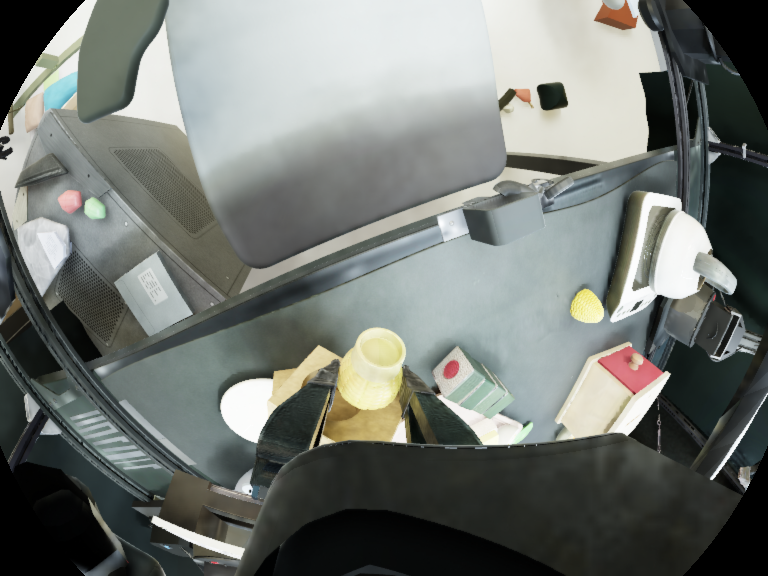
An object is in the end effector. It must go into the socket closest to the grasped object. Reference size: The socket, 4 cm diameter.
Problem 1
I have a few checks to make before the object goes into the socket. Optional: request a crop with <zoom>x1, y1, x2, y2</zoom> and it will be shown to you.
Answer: <zoom>270, 290, 460, 480</zoom>
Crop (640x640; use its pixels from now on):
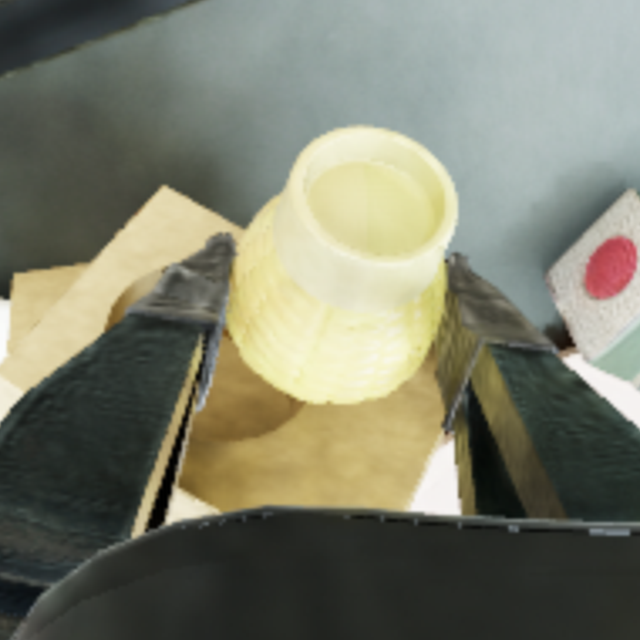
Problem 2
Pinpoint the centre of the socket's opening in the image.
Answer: x=211, y=347
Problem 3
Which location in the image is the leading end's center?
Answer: x=327, y=311
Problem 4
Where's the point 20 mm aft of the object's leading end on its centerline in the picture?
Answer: x=349, y=256
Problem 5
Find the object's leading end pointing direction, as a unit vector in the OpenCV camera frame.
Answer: [-0.23, 0.72, 0.66]
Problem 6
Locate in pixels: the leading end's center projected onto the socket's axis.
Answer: x=221, y=313
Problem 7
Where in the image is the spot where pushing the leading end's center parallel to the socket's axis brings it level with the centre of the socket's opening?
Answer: x=313, y=344
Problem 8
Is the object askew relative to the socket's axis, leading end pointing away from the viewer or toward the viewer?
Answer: Away
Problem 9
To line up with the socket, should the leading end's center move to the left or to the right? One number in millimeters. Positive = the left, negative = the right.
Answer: +18
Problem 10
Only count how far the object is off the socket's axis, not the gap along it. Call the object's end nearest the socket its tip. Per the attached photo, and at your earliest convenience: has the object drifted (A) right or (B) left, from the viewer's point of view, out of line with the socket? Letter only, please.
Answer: A
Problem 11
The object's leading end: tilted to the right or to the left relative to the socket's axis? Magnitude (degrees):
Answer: 0.9 deg right
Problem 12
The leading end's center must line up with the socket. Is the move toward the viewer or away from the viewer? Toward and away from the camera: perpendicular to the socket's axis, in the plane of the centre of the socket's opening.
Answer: Toward
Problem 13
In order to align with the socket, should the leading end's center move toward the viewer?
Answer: Yes
